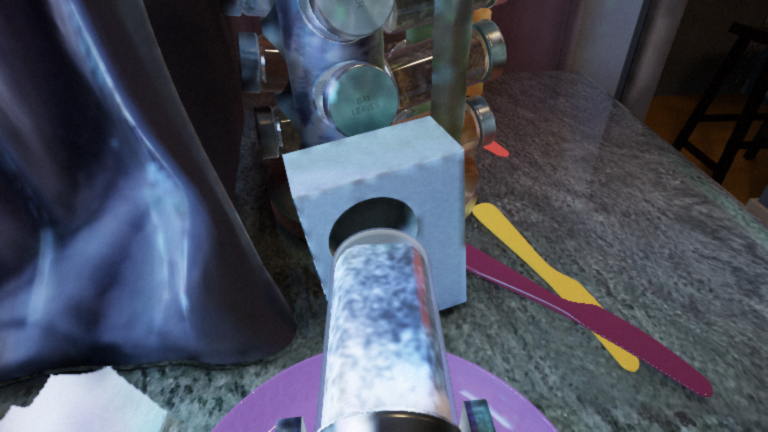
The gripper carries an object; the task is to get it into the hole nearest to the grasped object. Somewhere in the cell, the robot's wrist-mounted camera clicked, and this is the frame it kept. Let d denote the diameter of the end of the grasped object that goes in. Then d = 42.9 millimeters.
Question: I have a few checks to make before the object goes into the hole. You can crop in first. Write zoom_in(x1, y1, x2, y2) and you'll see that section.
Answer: zoom_in(160, 42, 550, 432)
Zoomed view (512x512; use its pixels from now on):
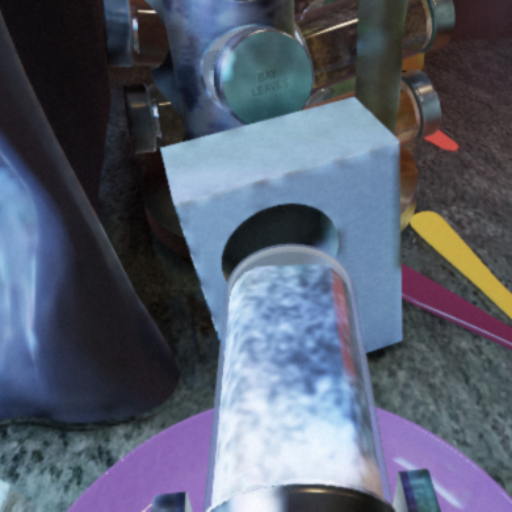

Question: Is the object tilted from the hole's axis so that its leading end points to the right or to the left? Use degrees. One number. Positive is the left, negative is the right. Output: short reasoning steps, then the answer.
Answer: Leading end at (289, 289)
50 mm back along its center line: (294, 420)
If it were straight, that would be at (344, 411)
The difference has a component of 48.5 px to the left
At about 3.79 px/mm, that's 48.5 / 3.79 = 12.8 mm
Its tail end leans asin(12.8 / 50) = 15° that way, so its leading end points to the right
Answer: -15

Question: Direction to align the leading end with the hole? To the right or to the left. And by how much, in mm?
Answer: 2.4 mm right

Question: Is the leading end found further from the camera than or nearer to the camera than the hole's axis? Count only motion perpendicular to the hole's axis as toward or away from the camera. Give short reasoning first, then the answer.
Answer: Leading end at (289, 289), hole at (281, 255)
Gap along the axis ≈ 32.1 mm
Pushed straight in, it lands at (265, 235)
Its miss has a component of 25.1 px nearer to the camera
Scale that way ≈ 1.96 px/mm
Offset = 25.1 / 1.96 = 12.8 mm
Answer: nearer
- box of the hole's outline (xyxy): [221, 203, 338, 301]
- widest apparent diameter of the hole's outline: 122 px
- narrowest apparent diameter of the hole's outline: 91 px
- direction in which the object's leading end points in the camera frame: [-0.03, -0.60, 0.80]
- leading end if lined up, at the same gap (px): (306, 310)
